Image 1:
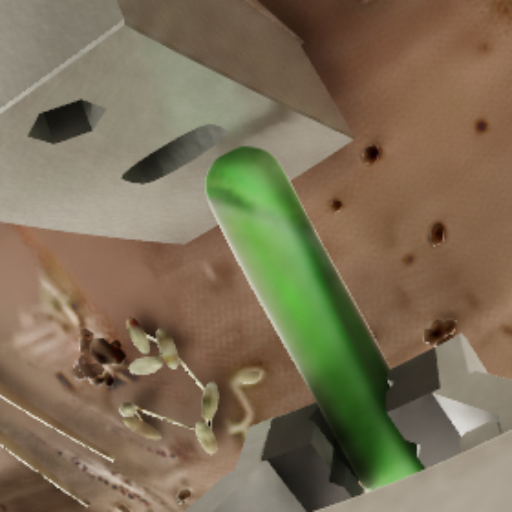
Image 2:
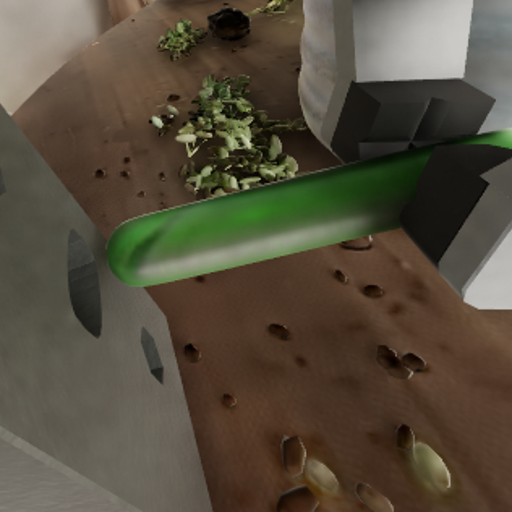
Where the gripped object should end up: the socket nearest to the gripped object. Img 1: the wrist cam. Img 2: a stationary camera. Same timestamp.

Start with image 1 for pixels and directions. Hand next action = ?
Tilt the gripped object's rear end 8 deg toward the camera, pivoting on its leading end. Move the gripped object 9 mm left and 2 mm toward the camera. Then push it straight in.
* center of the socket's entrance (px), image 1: (175, 155)
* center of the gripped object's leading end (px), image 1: (229, 153)
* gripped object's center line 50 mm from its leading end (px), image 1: (351, 390)
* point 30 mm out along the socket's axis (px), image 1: (243, 299)
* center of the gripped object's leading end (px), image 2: (109, 257)
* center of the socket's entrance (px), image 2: (84, 279)
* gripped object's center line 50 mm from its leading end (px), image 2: (380, 195)
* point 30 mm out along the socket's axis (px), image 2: (241, 219)
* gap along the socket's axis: 3 mm
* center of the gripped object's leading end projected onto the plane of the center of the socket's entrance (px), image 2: (95, 262)
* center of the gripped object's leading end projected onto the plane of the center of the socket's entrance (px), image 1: (222, 138)
